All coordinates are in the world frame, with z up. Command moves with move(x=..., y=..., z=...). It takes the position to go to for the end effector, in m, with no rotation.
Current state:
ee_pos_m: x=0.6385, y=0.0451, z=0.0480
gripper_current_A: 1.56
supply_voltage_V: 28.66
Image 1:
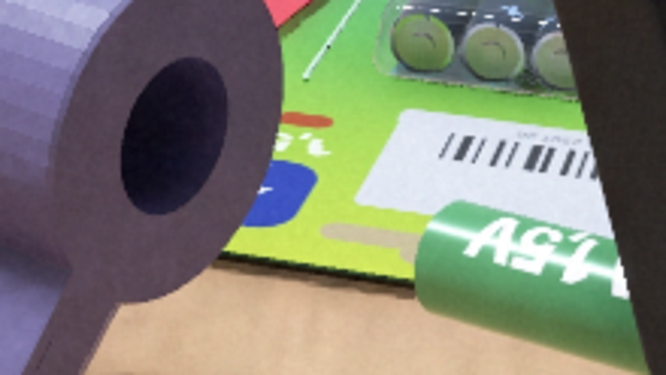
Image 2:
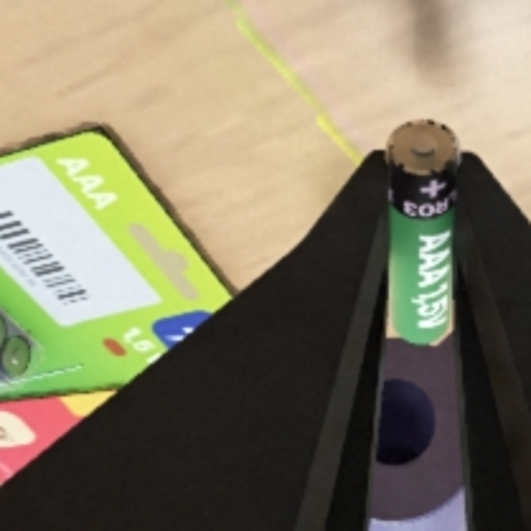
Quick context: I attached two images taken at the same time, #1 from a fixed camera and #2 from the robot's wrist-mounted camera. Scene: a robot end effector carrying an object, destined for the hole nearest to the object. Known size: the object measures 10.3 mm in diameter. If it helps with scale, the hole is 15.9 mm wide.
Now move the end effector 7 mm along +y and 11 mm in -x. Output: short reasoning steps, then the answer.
Now at x=0.6385, y=0.0451, z=0.0480
Move by x=-0.0110, y=0.0070, z=0.0000
x: 0.6385 - 0.0110 = 0.6275
y: 0.0451 + 0.0070 = 0.0521
z: 0.0480 + 0.0000 = 0.0480
So: move(x=0.6275, y=0.0521, z=0.0480)
